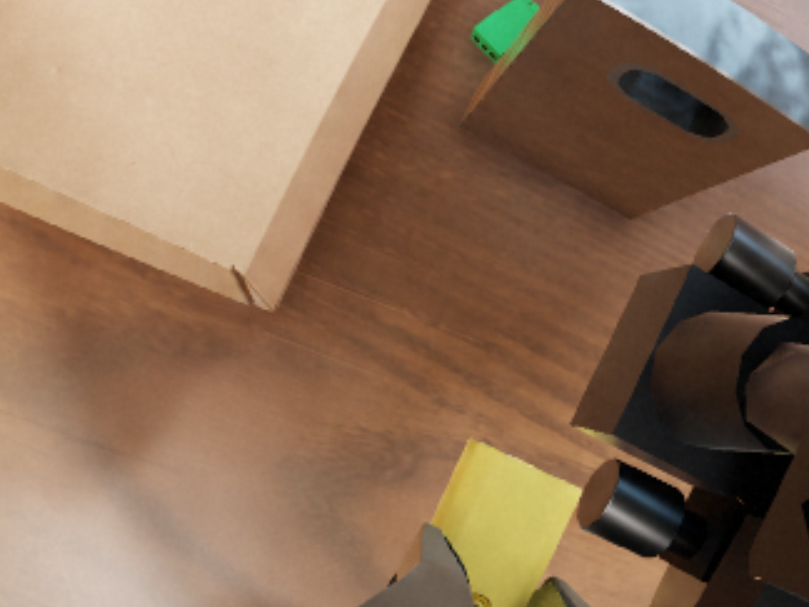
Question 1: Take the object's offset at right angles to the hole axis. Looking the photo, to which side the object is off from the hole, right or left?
Right
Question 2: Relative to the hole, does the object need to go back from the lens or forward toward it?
Back from the lens, 8.0 mm.
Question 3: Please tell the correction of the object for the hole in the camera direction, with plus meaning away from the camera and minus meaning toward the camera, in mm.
+8.0 mm
